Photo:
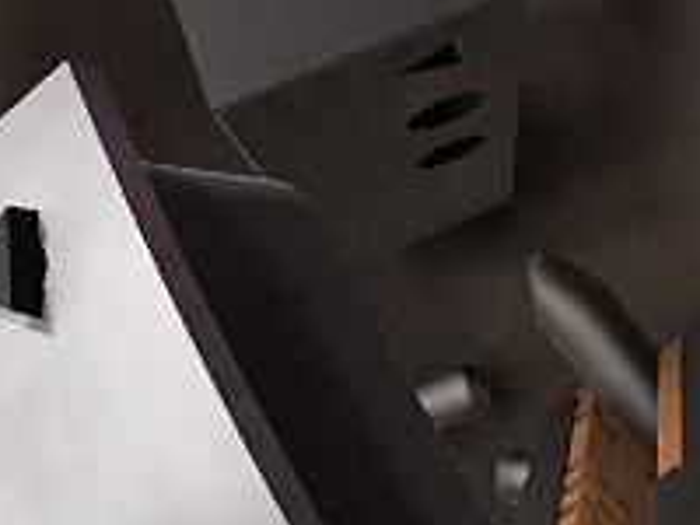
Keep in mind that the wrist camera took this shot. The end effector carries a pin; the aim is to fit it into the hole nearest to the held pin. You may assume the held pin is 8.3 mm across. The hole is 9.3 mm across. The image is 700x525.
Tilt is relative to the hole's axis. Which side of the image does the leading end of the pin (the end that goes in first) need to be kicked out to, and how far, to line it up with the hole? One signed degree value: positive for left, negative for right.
-13°
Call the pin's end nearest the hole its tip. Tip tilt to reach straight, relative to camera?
19° away from the camera.
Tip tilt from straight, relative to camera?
19° toward the camera.
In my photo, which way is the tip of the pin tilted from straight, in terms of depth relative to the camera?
Toward the camera
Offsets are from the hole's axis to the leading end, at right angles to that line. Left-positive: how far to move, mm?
2 mm
